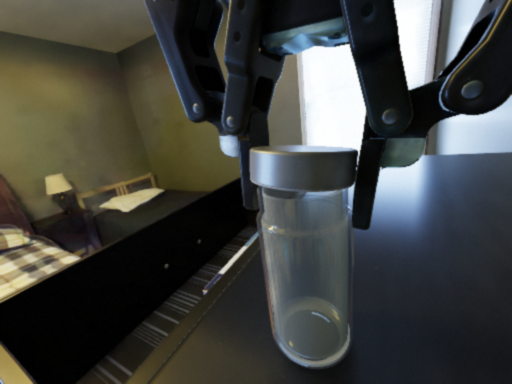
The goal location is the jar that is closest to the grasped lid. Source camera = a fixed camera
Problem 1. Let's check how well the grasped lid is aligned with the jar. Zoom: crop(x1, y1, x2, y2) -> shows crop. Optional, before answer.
crop(250, 100, 410, 260)
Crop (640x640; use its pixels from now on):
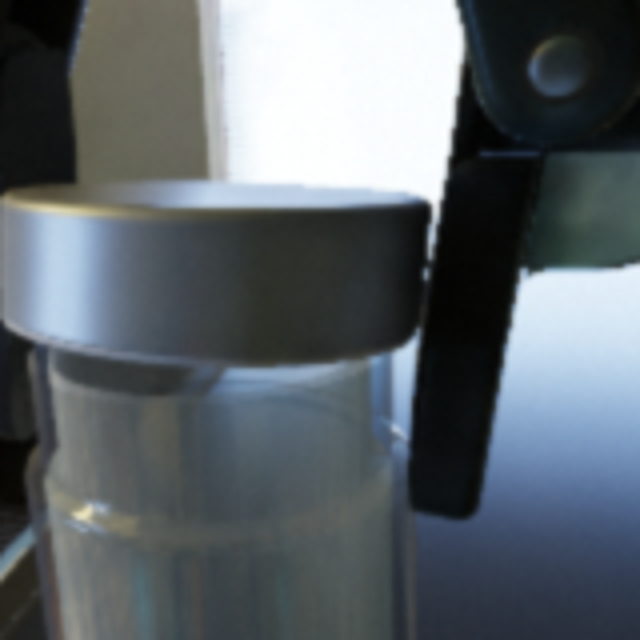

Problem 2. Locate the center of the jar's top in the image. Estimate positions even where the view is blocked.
(208, 437)

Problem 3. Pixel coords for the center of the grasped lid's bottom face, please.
(199, 317)

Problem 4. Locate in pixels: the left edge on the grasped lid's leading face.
(3, 310)

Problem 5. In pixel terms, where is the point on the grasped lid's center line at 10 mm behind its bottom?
(204, 227)

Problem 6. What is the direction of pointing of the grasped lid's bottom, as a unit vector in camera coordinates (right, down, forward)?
[0.00, 0.97, 0.26]

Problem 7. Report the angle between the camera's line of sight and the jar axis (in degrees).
66

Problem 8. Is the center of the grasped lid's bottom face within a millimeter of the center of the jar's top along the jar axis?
No

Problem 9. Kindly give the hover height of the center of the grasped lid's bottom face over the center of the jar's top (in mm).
14.6

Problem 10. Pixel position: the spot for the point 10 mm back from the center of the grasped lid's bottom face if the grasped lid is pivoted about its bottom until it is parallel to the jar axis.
(193, 228)

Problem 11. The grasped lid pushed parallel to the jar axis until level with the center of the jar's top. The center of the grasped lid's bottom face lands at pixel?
(208, 436)

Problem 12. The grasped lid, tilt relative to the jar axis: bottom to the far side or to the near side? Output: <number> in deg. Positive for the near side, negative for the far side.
4

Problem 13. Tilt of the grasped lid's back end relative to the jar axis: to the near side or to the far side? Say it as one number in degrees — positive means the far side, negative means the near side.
4
